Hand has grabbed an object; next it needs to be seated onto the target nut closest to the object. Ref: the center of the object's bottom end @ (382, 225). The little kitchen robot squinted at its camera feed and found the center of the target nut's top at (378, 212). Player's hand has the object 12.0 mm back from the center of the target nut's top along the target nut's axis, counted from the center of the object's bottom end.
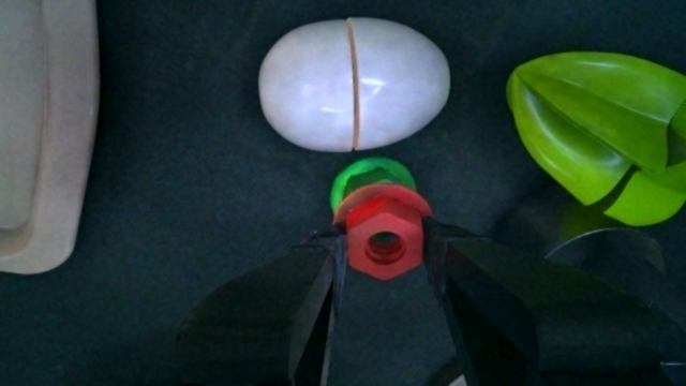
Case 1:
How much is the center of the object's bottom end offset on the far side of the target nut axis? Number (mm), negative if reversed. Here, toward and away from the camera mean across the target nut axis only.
-2

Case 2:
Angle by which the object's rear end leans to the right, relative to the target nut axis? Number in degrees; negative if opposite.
-7

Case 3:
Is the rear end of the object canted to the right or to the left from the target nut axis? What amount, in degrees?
7 deg left

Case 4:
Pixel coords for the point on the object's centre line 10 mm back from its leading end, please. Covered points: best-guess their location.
(384, 242)

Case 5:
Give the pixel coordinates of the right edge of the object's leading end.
(432, 213)

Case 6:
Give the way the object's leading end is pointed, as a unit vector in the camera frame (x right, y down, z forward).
[0.02, -0.50, 0.87]

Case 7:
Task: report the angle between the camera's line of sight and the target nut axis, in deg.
32

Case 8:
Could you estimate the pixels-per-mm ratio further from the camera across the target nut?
2.3

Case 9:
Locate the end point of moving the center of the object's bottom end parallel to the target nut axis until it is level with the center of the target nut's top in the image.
(377, 208)

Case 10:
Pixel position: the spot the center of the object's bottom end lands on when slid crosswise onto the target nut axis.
(383, 229)

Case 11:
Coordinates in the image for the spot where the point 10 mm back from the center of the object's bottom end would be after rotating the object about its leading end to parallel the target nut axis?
(388, 241)
